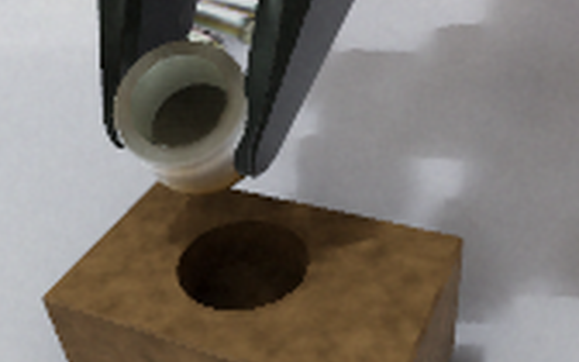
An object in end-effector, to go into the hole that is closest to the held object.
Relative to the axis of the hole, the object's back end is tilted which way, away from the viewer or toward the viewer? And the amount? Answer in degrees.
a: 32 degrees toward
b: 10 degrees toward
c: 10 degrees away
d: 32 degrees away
a
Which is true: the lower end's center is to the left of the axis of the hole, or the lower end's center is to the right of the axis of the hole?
left
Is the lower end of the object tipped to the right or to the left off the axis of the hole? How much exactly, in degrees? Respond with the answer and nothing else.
right, 12 degrees
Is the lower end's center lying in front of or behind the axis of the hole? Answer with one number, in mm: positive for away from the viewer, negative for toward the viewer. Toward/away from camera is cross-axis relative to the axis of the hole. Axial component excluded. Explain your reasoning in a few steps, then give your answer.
Lower end at (208, 143), hole at (242, 262)
Gap along the axis ≈ 11.1 mm
Pushed straight in, it lands at (221, 216)
Its miss has a component of 48.9 px away from the viewer
Scale that way ≈ 5.06 px/mm
Offset = 48.9 / 5.06 = 9.7 mm
Final answer: 9.7
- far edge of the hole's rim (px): (235, 221)
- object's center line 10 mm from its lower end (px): (182, 107)
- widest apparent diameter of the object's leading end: 119 px
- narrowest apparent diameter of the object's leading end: 104 px
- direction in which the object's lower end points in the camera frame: [0.20, 0.30, 0.93]
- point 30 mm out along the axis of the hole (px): (203, 24)
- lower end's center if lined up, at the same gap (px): (230, 187)
